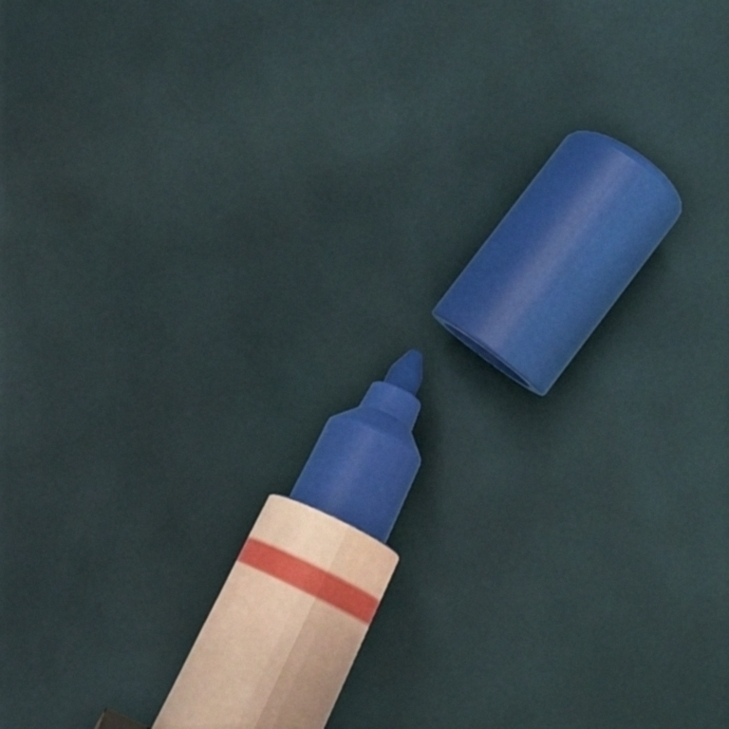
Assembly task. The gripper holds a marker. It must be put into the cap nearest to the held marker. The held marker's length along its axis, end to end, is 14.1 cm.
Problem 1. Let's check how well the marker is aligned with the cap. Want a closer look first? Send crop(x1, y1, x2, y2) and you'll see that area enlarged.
crop(150, 80, 580, 510)
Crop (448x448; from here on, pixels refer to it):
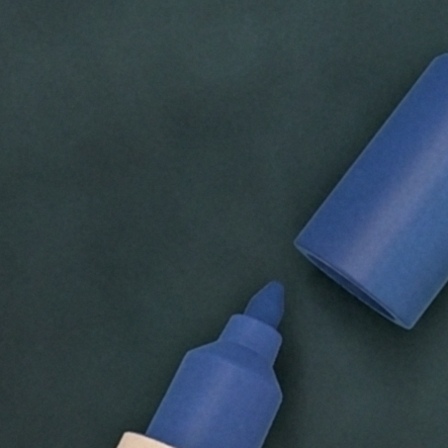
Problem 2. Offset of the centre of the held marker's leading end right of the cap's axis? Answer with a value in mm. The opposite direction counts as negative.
-7.7
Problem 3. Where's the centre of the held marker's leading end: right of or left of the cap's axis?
left
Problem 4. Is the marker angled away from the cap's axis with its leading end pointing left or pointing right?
left
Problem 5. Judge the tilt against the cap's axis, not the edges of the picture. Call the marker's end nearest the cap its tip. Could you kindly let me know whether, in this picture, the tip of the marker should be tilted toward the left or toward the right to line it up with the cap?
The tip should be tilted toward the right.
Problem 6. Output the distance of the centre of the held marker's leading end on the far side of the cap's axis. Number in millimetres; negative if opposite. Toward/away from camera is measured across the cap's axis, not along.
-2.5
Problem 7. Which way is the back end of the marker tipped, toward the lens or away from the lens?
Toward the lens
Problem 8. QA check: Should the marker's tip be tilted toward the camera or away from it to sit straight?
The tip should be tilted 18° toward the camera.
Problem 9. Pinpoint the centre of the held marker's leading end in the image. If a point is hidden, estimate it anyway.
[278, 283]
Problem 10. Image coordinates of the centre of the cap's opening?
[350, 286]
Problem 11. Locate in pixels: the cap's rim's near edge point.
[354, 284]
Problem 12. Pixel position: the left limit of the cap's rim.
[307, 254]
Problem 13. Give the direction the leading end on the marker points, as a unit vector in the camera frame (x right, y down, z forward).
[0.42, -0.86, 0.29]
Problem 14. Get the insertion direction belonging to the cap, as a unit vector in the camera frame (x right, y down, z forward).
[0.60, -0.80, -0.02]
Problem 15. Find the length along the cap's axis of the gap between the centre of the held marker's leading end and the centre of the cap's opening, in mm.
5.4
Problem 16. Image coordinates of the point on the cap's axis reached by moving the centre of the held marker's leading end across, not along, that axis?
[325, 319]
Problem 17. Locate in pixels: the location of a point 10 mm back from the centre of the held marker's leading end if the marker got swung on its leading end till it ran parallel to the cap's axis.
[231, 345]
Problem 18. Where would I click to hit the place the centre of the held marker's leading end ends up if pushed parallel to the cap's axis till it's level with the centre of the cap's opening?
[303, 249]
